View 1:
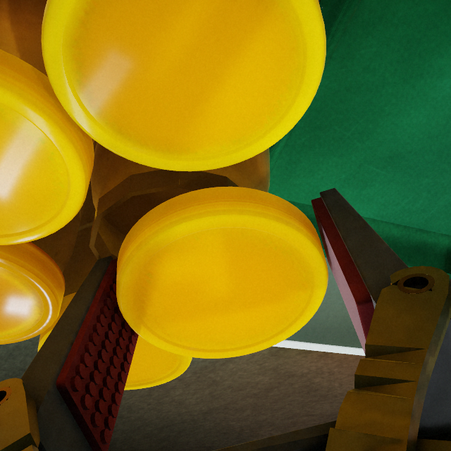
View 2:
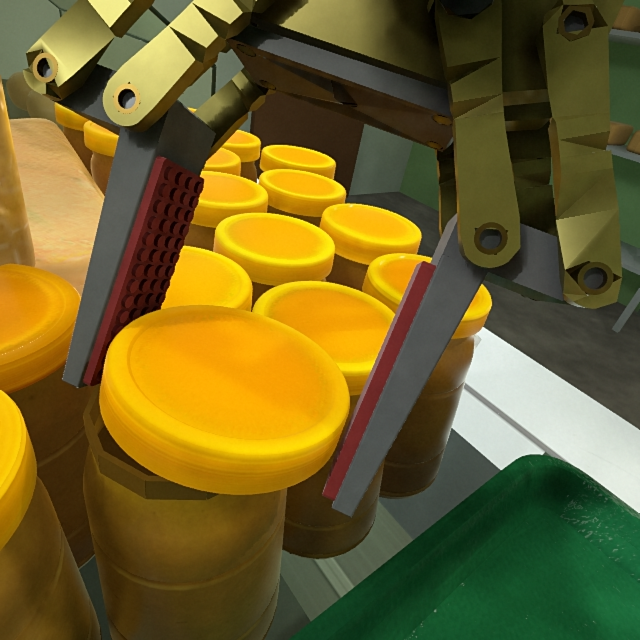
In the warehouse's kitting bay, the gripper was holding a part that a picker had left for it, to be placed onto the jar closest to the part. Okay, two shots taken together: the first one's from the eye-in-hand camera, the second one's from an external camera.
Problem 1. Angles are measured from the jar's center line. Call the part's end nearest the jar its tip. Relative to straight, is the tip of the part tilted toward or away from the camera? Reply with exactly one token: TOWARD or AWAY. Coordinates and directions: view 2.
TOWARD
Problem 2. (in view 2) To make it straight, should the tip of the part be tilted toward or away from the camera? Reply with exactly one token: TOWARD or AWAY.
AWAY
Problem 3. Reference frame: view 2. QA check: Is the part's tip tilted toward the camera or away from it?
The tip is tilted 5° toward the camera.
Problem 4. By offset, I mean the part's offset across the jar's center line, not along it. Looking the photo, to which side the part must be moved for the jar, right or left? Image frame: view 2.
Left
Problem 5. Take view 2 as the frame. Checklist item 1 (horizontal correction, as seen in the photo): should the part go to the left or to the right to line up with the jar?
Left
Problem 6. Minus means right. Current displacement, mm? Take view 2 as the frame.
-9.6 mm
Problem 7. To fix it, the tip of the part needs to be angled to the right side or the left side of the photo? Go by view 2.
It needs to be angled to the right side.
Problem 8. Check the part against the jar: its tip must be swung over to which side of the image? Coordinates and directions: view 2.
Right
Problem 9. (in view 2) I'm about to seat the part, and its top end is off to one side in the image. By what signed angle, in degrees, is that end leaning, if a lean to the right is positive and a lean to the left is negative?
8°
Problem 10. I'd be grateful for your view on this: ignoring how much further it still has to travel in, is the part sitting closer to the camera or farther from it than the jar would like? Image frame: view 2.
closer
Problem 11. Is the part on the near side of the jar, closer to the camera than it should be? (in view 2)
Yes
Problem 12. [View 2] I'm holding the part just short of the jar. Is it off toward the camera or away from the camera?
It's off toward the camera.
